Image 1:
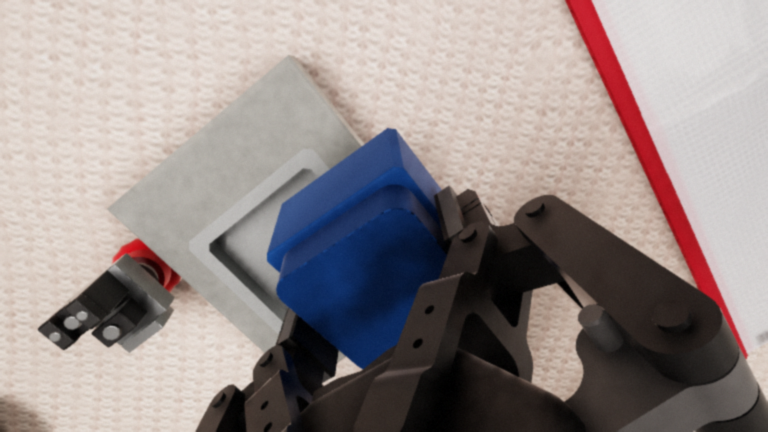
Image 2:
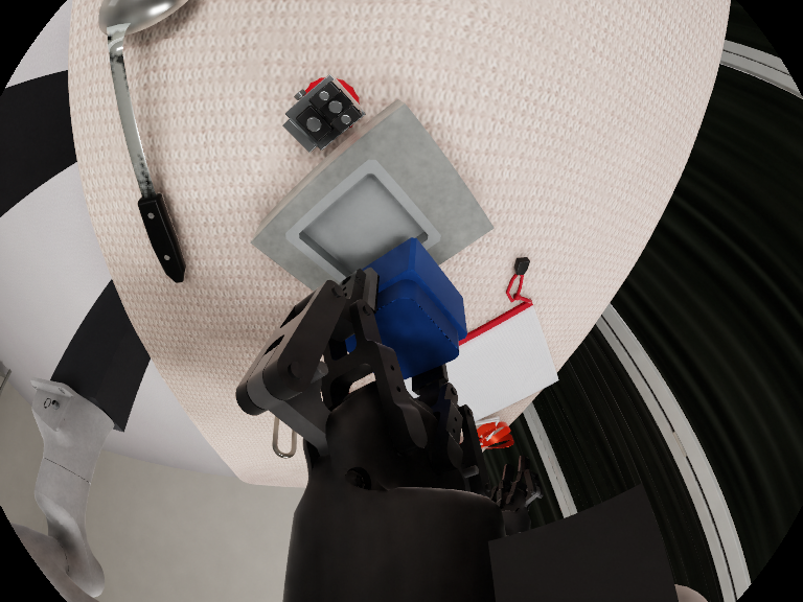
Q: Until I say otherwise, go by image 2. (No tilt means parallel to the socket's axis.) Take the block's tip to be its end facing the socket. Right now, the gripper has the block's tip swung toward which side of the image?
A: Right
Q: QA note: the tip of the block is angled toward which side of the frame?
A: Right
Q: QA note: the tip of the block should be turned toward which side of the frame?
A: Left
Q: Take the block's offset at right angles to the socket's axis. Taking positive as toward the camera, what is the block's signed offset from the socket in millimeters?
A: -37.0 mm
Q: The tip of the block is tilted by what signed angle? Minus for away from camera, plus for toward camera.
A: -5°
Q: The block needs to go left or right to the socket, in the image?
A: Left
